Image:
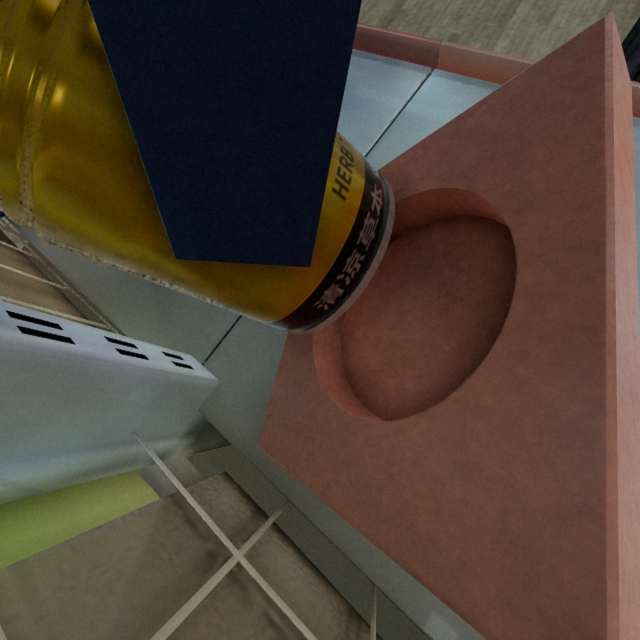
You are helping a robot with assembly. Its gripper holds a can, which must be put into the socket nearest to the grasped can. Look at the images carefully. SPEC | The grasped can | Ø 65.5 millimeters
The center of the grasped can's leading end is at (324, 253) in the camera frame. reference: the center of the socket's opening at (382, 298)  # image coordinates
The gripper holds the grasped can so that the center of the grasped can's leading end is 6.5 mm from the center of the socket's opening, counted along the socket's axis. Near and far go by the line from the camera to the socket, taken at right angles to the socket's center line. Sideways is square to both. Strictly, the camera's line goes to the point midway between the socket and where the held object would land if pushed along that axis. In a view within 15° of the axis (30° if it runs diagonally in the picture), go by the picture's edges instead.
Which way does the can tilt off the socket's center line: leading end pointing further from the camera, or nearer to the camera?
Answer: Further

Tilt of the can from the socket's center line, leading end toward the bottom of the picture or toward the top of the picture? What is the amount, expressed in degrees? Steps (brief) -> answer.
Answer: Leading end at (324, 253)
50 mm back along its center line: (189, 170)
If it were straight, that would be at (187, 175)
The difference has a component of 5.0 px toward the top of the picture
At about 3.65 px/mm, that's 5.0 / 3.65 = 1.4 mm
Its rear end leans asin(1.4 / 50) = 2° that way, so its leading end points toward the bottom of the picture
Answer: Down, 2°

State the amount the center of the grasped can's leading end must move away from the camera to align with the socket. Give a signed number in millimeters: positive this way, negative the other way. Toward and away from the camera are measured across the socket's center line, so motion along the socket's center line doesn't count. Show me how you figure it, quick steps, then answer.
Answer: Leading end at (324, 253), socket at (382, 298)
Gap along the axis ≈ 6.5 mm
Pushed straight in, it lands at (336, 261)
Its miss has a component of 56.5 px further from the camera
Scale that way ≈ 1.65 px/mm
Offset = 56.5 / 1.65 = 34.2 mm
Answer: -34.2
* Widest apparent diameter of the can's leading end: 180 px
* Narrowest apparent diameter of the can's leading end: 86 px
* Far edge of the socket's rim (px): (332, 268)
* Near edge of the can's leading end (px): (371, 278)
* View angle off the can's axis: 62°
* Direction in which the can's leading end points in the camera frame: [0.76, 0.33, 0.55]
